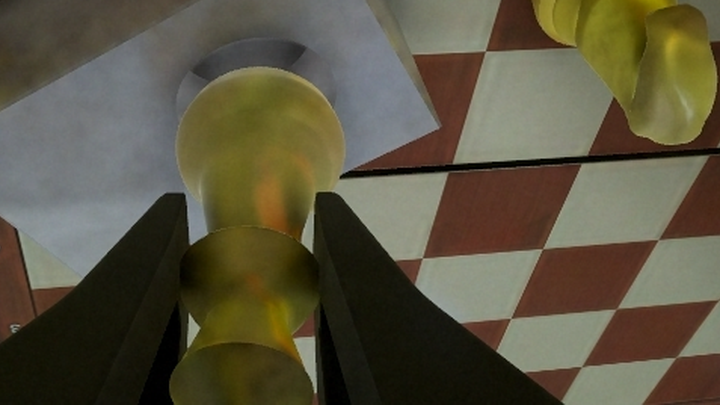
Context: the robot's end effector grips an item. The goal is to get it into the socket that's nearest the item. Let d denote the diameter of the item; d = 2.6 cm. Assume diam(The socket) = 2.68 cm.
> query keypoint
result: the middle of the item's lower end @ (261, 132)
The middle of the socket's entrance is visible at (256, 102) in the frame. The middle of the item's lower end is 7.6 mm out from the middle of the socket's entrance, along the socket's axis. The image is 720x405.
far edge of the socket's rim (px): (267, 157)
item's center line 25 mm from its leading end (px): (253, 236)
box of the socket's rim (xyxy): [176, 37, 336, 159]
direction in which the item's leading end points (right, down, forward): [0.05, -0.56, 0.83]
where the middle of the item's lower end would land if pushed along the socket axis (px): (255, 100)
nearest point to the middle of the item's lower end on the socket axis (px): (263, 133)
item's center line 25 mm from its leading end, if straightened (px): (286, 257)

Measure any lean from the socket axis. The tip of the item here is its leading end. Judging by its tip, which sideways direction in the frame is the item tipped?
Right

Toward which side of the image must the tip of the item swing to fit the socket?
Left

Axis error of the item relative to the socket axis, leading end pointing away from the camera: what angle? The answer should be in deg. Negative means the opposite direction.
11.2

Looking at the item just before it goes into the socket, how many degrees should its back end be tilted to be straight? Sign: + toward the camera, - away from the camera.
-11.2°

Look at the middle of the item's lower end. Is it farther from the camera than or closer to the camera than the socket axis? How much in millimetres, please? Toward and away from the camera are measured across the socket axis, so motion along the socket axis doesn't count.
0.4 mm closer
